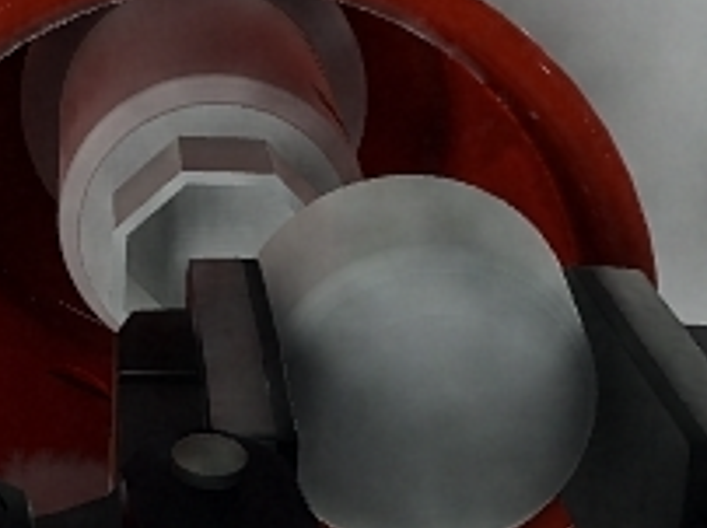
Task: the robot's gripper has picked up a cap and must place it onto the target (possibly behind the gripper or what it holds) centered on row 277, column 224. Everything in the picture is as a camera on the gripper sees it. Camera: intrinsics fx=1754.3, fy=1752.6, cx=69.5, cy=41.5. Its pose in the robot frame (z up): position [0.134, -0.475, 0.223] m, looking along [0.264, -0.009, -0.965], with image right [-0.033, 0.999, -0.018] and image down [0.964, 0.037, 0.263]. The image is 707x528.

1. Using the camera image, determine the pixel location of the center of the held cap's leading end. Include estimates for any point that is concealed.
(401, 333)
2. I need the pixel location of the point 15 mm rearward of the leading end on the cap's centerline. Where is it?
(430, 409)
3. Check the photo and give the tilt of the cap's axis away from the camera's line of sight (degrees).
27°
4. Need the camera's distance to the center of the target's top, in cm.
19.8 cm
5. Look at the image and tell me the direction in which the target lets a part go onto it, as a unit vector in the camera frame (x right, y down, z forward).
[0.02, -0.26, 0.96]
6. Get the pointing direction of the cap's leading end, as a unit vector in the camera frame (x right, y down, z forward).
[0.02, -0.28, 0.96]
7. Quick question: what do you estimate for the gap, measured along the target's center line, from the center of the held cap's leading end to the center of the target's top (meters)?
0.028 m
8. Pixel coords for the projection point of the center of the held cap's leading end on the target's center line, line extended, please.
(244, 392)
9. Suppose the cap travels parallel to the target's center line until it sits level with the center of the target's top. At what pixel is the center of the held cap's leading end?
(360, 226)
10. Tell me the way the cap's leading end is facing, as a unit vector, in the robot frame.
[-0.02, 0.00, -1.00]
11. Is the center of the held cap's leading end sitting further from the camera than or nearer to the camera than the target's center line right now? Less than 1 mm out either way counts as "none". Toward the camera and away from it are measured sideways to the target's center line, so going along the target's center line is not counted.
Nearer
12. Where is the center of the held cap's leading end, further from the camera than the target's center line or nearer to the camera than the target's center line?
Nearer
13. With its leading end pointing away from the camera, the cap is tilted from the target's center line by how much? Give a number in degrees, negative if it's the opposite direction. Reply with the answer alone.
-1
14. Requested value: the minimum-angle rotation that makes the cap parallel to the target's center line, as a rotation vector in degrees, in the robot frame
[0, -1, 0]
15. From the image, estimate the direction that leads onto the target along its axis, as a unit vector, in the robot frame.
[0.00, 0.00, -1.00]
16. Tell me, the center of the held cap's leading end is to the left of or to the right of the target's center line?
Right
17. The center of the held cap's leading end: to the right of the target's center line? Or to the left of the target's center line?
Right
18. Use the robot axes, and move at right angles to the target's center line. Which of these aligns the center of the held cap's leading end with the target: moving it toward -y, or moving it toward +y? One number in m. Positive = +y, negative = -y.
-0.015
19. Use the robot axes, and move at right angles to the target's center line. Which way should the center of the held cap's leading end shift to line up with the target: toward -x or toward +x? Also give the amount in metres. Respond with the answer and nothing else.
+x, 0.007 m
